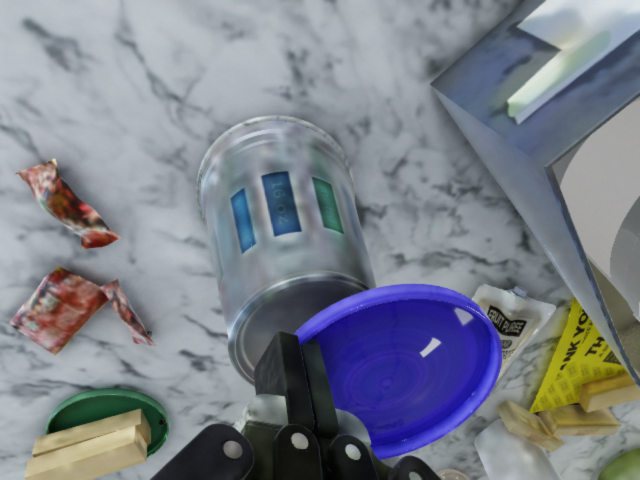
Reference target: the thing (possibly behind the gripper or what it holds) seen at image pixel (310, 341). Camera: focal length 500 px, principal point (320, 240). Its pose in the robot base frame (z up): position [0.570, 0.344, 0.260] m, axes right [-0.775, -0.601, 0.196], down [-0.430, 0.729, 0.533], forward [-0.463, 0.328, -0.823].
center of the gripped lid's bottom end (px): (383, 375)
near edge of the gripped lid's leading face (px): (360, 289)
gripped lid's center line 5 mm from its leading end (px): (387, 385)
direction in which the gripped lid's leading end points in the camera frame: [-0.18, -0.54, 0.82]
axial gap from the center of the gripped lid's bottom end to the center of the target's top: 23.0 mm
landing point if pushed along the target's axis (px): (367, 333)
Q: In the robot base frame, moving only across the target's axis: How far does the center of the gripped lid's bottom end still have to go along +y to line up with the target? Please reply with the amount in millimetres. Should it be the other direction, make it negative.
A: +14.7
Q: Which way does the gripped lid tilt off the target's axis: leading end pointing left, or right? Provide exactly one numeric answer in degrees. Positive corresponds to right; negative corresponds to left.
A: +1
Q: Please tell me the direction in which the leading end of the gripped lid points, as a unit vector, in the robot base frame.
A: [-0.01, -0.01, -1.00]
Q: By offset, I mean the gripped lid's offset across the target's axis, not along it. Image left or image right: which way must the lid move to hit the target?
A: Image left
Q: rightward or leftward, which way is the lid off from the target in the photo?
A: rightward
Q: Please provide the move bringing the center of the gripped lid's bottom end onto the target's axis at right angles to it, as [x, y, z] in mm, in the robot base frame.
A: [18.8, 14.7, 0.0]
